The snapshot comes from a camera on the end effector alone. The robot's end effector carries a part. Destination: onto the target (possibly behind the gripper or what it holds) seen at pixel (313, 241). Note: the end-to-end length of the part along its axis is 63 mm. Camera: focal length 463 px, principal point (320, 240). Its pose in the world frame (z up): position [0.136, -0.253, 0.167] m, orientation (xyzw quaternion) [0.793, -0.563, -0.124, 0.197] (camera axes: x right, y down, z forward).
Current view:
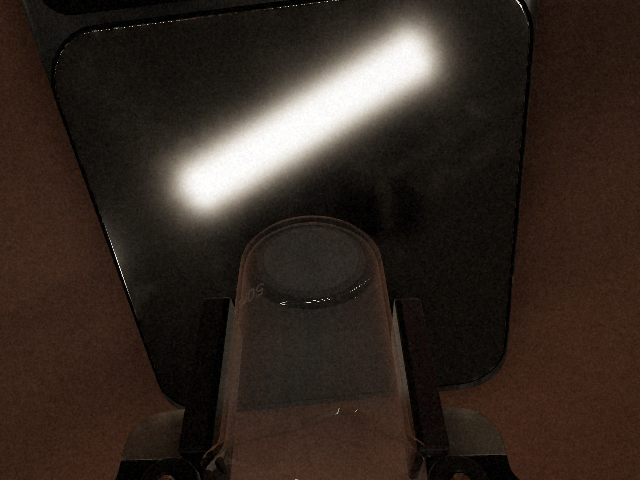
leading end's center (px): (311, 260)
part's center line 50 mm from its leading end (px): (315, 417)
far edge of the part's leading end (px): (312, 300)
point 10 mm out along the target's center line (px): (314, 255)
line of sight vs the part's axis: 48 deg
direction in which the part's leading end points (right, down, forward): [-0.03, -0.71, 0.70]
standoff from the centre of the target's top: 14.0 mm
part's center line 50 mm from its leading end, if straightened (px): (313, 374)
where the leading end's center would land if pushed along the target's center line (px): (310, 240)
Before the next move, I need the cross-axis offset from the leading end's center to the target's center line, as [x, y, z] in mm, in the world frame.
[-0.1, -1.0, 0.0]
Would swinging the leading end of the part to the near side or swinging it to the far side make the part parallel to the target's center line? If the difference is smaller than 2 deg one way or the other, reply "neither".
far side
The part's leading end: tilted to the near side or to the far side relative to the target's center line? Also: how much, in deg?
near side, 19 deg
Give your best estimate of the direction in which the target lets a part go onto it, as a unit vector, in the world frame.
[0.00, 0.00, -1.00]
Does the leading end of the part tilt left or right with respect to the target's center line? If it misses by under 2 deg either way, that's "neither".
neither
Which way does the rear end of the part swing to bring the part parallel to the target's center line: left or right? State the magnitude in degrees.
0 deg
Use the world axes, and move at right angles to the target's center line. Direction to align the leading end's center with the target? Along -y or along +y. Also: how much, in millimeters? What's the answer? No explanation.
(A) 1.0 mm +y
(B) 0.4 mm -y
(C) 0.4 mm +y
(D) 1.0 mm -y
D
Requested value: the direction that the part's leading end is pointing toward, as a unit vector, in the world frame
[0.30, 0.12, -0.95]
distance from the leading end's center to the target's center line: 1.0 mm
